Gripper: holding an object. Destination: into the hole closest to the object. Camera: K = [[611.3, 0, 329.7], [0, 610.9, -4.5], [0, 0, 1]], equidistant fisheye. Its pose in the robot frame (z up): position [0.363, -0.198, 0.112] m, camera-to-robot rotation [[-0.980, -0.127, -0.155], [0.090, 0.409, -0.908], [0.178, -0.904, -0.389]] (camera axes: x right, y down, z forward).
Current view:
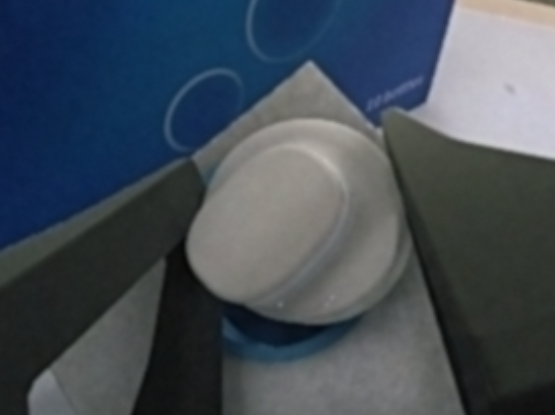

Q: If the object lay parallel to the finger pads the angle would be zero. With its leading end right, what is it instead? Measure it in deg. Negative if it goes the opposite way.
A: 0
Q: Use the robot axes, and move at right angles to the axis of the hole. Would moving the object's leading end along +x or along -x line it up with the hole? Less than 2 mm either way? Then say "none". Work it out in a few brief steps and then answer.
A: Move right ≈ -9.1 mm, along [-0.92, 0.19, 0.33]
Move down in the image ≈ 3.4 mm, along [-0.02, 0.84, -0.54]
x: -9.1 × -0.92 + 3.4 × -0.02 = 8.3 mm
=> +x
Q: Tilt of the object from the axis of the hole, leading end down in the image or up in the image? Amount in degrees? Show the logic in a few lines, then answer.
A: Leading end at (317, 230)
20 mm back along its center line: (288, 207)
If it were straight, that would be at (288, 204)
The difference has a component of 3.5 px down in the image
At about 6.49 px/mm, that's 3.5 / 6.49 = 0.5 mm
Its back end leans asin(0.5 / 20) = 1° that way, so its leading end points up in the image
=> 1 degree up
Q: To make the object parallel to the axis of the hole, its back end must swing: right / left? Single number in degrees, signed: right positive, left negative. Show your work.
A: Leading end at (317, 230)
20 mm back along its center line: (288, 207)
If it were straight, that would be at (288, 204)
The difference has a component of 0.0 px left
At about 6.58 px/mm, that's 0.0 / 6.58 = 0.0 mm
Its back end leans asin(0.0 / 20) = 0° that way
=> 0
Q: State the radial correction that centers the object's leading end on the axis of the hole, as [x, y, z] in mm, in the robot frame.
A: [8.3, 1.1, -4.9]
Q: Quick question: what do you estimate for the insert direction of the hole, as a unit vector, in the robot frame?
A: [-0.39, -0.50, -0.77]
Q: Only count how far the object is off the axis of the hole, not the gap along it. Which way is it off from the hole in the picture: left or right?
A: Right
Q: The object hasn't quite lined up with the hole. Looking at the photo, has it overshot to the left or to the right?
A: It has overshot to the right.
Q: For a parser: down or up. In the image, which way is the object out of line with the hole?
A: up
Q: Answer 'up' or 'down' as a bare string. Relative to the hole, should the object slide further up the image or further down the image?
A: down
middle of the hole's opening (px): (269, 250)
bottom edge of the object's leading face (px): (317, 323)
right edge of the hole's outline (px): (368, 248)
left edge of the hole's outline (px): (178, 249)
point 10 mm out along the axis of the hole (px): (252, 240)
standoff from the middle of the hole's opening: 1.2 mm
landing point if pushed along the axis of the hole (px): (318, 231)
